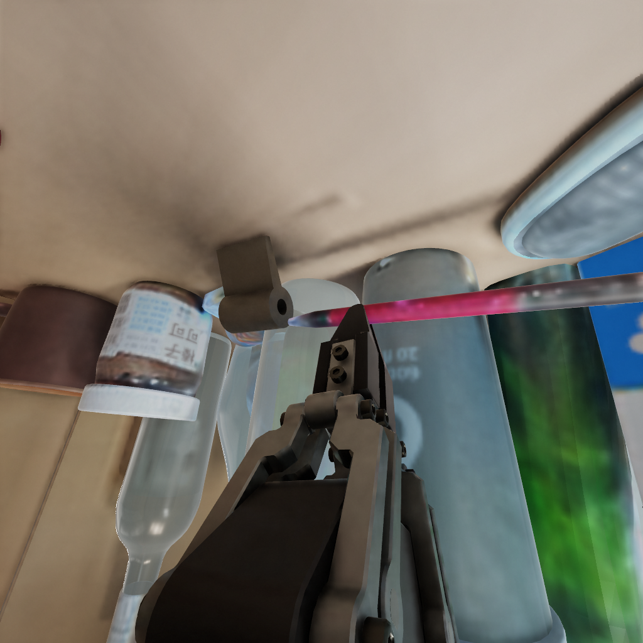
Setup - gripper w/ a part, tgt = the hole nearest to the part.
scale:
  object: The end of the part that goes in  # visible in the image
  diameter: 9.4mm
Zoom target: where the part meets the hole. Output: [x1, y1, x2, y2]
[250, 270, 350, 370]
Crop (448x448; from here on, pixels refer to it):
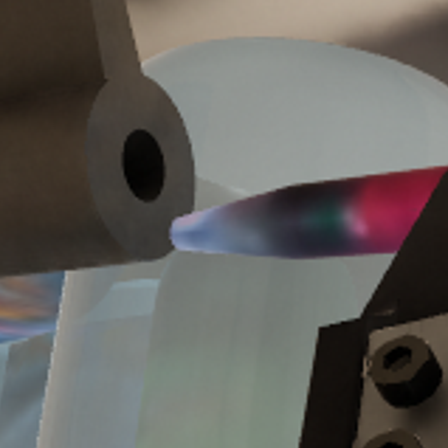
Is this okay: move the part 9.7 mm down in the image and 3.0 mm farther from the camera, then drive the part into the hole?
Not yet. That move goes the wrong way. Tilt the part's back end 5° farther from the camera, pivoting on its leading end. Shift the part 9.7 mm up in the image and 3.0 mm farther from the camera. Then guide it straight in.
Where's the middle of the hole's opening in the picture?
[144, 165]
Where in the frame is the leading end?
[180, 233]
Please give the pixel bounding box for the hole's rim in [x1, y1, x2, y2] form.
[122, 129, 165, 202]
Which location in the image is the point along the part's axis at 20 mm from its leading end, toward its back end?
[307, 221]
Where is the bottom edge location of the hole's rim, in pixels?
[149, 202]
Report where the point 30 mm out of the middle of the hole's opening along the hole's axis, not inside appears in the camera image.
[340, 136]
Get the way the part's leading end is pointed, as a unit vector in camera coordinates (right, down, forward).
[-0.85, 0.08, 0.53]
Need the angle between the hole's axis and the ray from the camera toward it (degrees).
56
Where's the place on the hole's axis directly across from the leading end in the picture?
[182, 159]
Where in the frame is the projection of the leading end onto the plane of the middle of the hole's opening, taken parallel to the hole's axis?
[141, 238]
